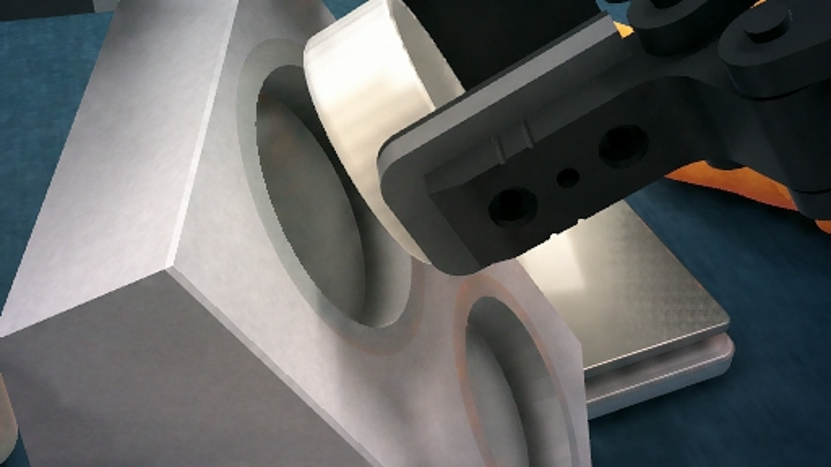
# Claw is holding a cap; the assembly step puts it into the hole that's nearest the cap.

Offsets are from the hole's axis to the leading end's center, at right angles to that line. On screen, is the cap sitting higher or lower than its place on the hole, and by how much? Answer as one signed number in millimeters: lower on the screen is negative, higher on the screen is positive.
+3.9 mm
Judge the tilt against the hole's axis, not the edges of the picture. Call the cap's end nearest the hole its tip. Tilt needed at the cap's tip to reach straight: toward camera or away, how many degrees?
Away, 10°
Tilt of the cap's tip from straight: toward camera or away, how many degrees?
Toward, 10°
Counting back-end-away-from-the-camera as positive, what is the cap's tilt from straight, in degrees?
10 degrees
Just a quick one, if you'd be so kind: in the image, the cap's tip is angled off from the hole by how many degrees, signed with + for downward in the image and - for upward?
+7°
